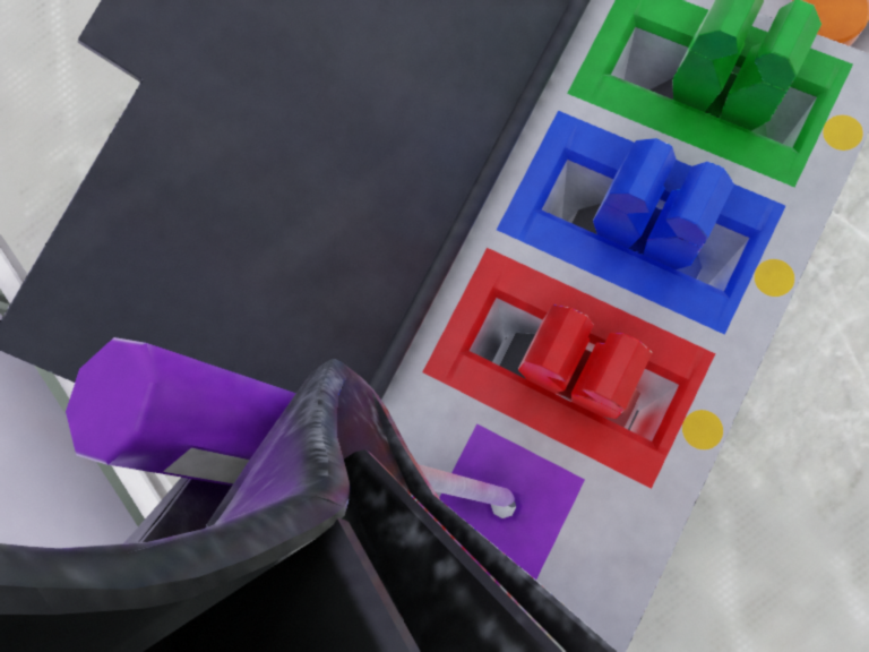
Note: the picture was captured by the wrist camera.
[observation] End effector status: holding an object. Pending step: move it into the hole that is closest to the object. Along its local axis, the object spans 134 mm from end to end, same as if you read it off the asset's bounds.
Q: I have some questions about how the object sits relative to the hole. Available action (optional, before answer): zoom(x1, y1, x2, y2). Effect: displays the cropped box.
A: zoom(430, 440, 550, 560)
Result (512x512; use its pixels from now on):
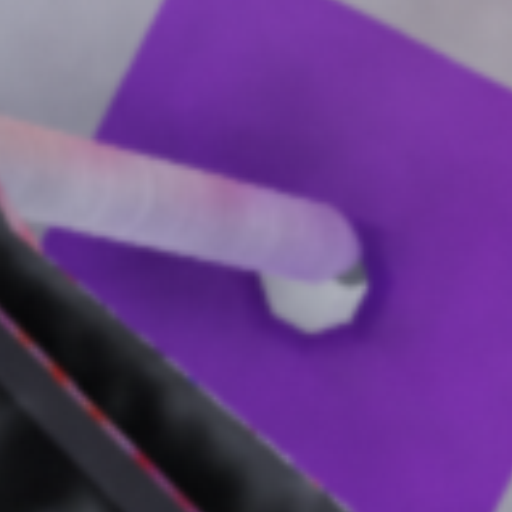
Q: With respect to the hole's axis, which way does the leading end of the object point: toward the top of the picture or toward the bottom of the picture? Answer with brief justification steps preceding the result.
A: Leading end at (342, 250)
30 mm back along its center line: (126, 196)
If it were straight, that would be at (324, 265)
The difference has a component of 67.4 px toward the top of the picture
At about 18.04 px/mm, that's 67.4 / 18.04 = 3.7 mm
Its back end leans asin(3.7 / 30) = 7° that way, so its leading end points toward the bottom of the picture
So: down
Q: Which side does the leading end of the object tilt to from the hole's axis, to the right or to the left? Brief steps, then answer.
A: Leading end at (342, 250)
30 mm back along its center line: (126, 196)
If it were straight, that would be at (324, 265)
The difference has a component of 200.2 px to the left
At about 17.64 px/mm, that's 200.2 / 17.64 = 11.3 mm
Its back end leans asin(11.3 / 30) = 22° that way, so its leading end points to the right
So: right
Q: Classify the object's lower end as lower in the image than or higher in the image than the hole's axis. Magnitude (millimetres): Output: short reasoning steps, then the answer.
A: Leading end at (342, 250), hole at (312, 279)
Gap along the axis ≈ 3.9 mm
Pushed straight in, it lands at (344, 248)
Its miss has a component of 30.8 px toward the top of the picture
Scale that way ≈ 15.58 px/mm
Offset = 30.8 / 15.58 = 2.0 mm
So: higher, 2.0 mm
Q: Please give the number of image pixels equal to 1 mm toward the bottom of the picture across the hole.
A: 15.6
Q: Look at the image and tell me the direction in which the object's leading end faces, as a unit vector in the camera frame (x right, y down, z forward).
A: [0.49, 0.28, 0.82]
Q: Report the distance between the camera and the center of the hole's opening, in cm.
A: 22.9 cm
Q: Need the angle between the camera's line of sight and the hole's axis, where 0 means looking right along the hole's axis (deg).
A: 3°
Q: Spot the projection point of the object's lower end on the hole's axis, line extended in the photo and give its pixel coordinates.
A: (309, 281)
